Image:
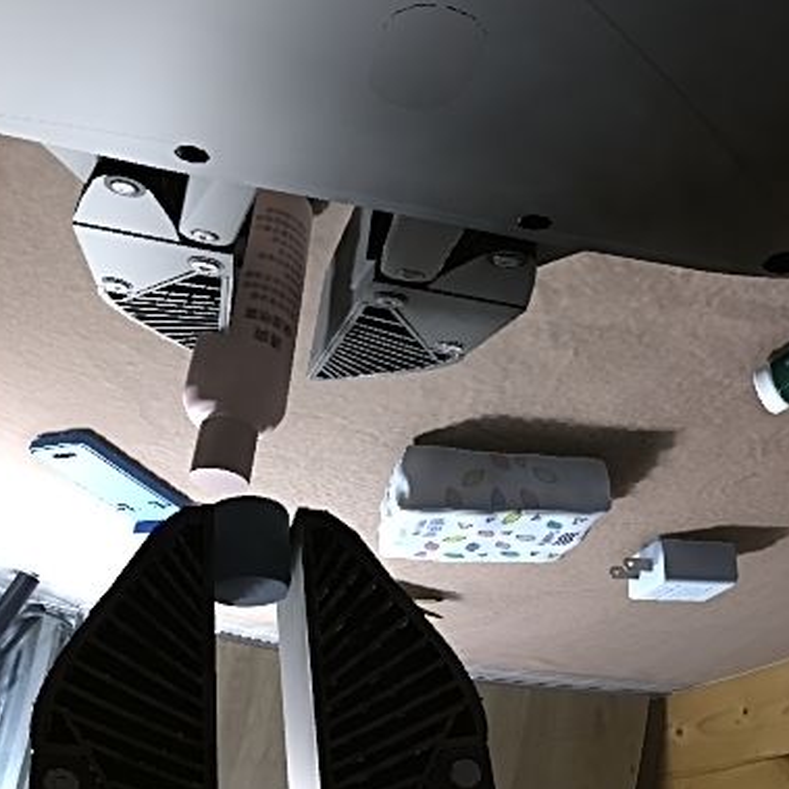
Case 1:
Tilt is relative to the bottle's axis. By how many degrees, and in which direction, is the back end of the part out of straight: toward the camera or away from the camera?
9°, toward the camera

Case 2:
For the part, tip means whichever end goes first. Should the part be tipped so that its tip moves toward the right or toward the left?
Its tip should move toward the right.

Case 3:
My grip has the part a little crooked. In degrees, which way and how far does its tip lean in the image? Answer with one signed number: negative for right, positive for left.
10°

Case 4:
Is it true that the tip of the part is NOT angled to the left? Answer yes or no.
no

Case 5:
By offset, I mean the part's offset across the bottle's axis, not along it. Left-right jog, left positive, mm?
5.9 mm

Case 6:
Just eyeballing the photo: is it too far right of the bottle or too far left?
It's too far right.

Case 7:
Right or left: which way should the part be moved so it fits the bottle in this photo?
left

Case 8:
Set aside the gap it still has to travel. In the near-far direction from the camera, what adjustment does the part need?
Move it farther from the camera.

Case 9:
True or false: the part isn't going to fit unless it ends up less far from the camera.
False
